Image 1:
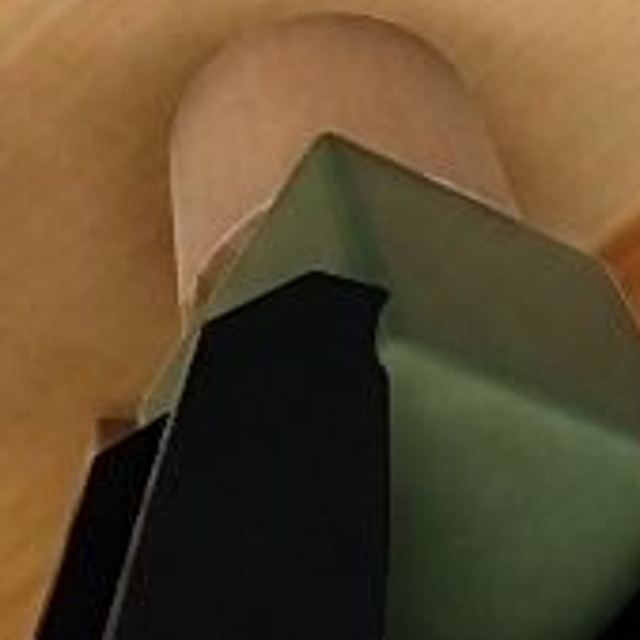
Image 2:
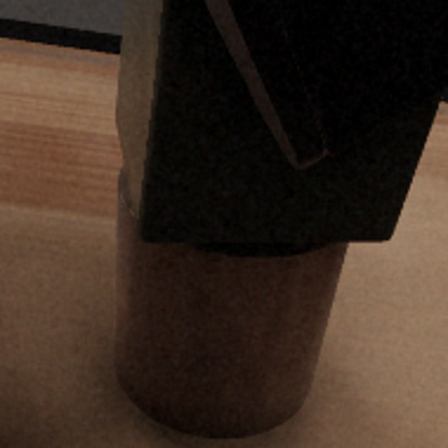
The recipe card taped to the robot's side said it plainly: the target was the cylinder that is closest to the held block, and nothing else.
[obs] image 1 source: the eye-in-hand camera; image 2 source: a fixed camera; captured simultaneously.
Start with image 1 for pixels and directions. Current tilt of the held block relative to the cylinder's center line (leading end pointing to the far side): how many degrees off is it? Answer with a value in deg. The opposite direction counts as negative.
0
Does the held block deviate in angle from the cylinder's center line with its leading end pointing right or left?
left
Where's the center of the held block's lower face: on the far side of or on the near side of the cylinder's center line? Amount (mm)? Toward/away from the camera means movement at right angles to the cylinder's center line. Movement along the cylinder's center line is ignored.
0.3 mm to the near side
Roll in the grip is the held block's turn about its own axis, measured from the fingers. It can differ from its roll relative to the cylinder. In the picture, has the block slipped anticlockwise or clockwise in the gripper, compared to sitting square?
clockwise
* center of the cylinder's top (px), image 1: (369, 330)
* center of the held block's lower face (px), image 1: (374, 335)
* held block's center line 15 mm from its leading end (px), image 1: (410, 456)
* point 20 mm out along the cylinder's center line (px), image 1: (409, 497)
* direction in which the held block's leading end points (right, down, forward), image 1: [-0.24, -0.53, 0.81]
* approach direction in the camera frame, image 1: [-0.21, -0.54, 0.81]
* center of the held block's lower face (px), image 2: (243, 176)
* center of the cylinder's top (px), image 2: (238, 185)
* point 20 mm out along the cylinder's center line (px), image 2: (263, 21)
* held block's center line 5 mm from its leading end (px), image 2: (250, 139)
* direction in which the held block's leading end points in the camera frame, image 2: [-0.15, 0.82, 0.55]
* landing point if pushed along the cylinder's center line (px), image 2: (241, 185)
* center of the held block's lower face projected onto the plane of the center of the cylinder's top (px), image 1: (372, 326)
